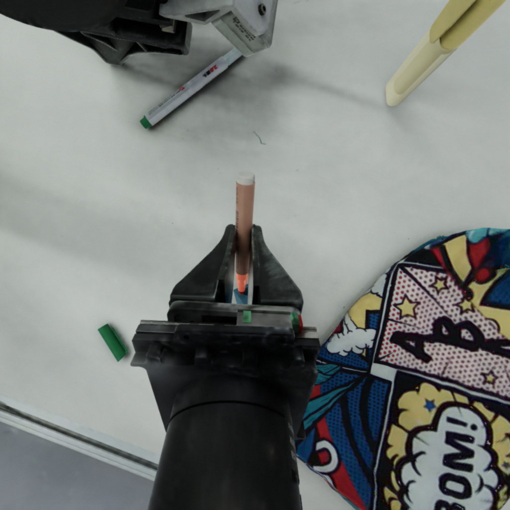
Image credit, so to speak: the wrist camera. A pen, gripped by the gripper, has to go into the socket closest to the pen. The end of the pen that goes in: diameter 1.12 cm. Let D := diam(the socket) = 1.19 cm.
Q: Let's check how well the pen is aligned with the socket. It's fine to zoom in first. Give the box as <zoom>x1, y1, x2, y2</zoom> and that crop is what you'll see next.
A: <zoom>180, 230, 280, 330</zoom>
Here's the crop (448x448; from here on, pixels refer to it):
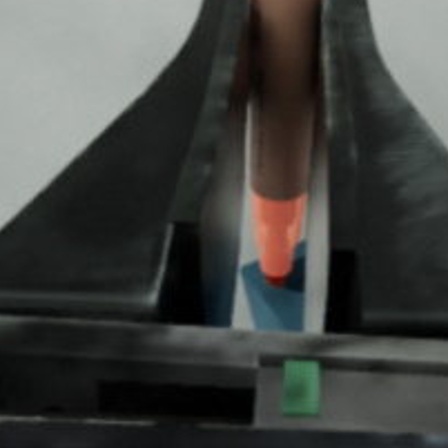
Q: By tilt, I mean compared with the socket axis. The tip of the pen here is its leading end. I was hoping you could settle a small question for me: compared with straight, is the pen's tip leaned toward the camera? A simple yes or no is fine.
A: No
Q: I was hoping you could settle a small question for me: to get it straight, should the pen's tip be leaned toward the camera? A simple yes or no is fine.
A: Yes
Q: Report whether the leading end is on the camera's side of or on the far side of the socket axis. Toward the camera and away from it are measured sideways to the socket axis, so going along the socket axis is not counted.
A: camera's side
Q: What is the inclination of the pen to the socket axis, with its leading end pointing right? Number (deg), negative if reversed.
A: -11
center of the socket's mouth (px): (308, 272)
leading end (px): (276, 286)
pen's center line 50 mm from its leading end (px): (284, 75)
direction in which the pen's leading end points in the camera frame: [-0.06, 0.80, 0.60]
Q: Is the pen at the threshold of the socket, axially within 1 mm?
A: yes
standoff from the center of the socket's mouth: 1 mm
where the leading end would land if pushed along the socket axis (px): (276, 289)
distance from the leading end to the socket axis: 7 mm
